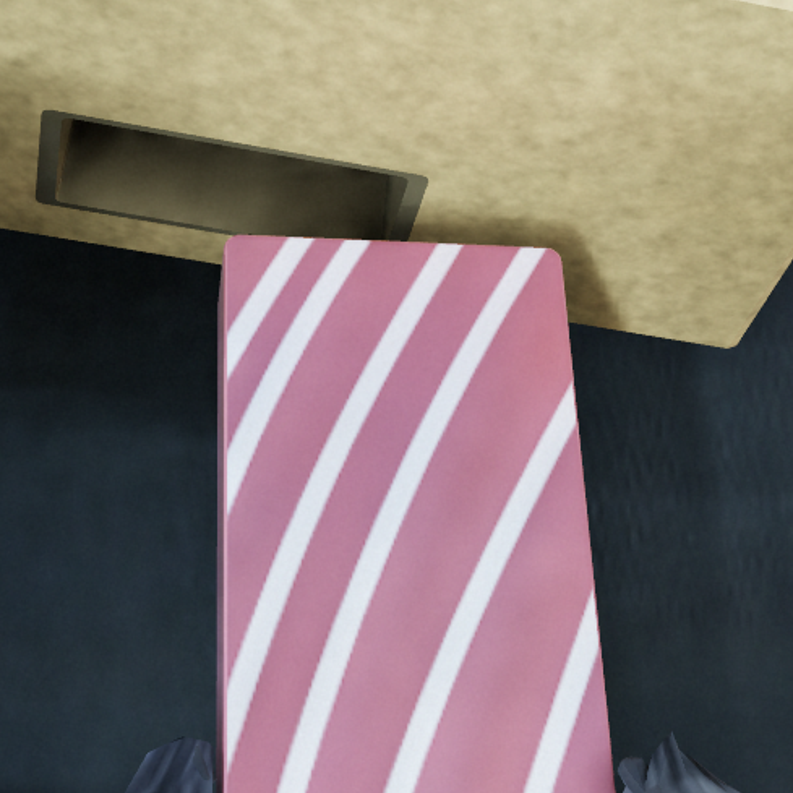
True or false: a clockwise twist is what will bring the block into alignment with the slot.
True
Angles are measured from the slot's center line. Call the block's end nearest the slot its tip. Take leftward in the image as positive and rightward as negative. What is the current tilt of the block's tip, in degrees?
7°
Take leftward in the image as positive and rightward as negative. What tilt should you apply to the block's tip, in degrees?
-7°
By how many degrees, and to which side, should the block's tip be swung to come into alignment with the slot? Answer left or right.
7 degrees, right
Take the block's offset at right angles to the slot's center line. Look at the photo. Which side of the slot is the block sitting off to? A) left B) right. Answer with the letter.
B
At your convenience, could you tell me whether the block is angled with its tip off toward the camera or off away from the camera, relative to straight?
Toward
